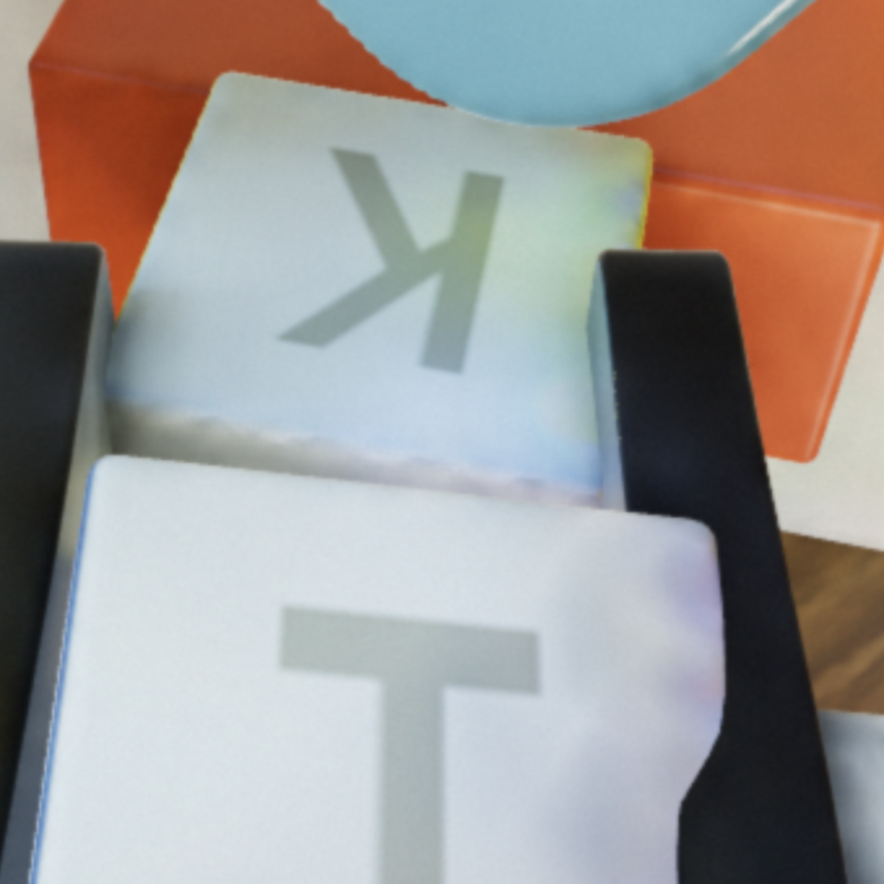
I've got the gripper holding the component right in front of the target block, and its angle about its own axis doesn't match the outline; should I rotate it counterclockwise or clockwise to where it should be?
Rotate it 11° counterclockwise.

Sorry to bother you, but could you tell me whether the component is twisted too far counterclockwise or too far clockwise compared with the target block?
Clockwise

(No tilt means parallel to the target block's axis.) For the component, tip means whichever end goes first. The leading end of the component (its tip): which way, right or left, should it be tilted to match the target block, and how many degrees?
Right, 12°

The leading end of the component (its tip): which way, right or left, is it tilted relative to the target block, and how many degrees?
Left, 12°

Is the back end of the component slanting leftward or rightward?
It slants rightward.

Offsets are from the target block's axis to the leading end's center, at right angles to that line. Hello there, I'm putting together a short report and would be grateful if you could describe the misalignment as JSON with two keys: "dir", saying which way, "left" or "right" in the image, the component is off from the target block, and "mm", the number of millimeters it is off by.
{"dir": "right", "mm": 1.2}

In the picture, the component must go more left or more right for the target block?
More left

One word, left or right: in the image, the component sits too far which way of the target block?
right

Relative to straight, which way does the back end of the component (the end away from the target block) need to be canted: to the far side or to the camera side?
Camera side

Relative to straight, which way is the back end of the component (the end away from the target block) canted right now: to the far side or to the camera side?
Far side

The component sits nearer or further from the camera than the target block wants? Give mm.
Nearer, 11.4 mm.

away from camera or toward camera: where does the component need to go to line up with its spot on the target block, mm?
away from camera, 11.4 mm

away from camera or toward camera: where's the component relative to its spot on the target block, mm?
toward camera, 11.4 mm

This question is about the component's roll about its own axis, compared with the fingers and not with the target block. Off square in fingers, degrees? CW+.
+11°

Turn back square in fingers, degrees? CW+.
-11°
